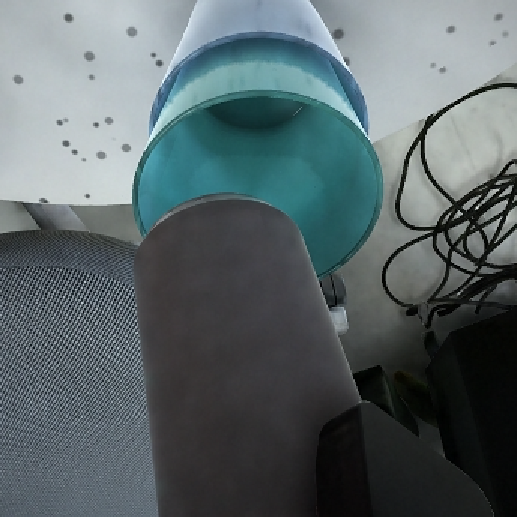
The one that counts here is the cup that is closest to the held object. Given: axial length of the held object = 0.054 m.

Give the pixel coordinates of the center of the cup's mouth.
[257, 205]

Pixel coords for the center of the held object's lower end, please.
[215, 244]

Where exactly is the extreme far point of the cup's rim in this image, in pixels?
[255, 292]

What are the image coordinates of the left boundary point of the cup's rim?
[138, 205]

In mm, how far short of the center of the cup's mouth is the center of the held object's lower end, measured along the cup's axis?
17.2 mm

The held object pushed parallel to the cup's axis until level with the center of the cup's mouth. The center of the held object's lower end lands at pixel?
[217, 186]

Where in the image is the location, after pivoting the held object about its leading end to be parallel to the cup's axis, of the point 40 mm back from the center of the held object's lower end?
[205, 465]

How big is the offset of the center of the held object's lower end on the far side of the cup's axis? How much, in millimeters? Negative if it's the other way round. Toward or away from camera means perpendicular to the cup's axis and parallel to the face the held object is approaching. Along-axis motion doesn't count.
-4.4

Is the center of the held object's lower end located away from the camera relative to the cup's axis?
No

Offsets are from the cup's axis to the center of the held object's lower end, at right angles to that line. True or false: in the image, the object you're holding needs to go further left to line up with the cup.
False

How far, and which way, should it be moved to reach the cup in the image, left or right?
7.4 mm right

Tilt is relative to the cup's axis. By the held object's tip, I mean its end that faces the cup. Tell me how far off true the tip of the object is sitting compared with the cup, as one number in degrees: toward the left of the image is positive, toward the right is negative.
11.1°

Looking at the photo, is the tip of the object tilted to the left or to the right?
To the left.

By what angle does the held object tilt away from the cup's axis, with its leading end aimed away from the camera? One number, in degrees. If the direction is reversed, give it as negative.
-9.5

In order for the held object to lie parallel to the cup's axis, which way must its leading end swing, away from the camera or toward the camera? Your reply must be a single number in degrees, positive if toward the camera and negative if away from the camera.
-9.5

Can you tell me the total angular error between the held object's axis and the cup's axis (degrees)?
14.6 deg
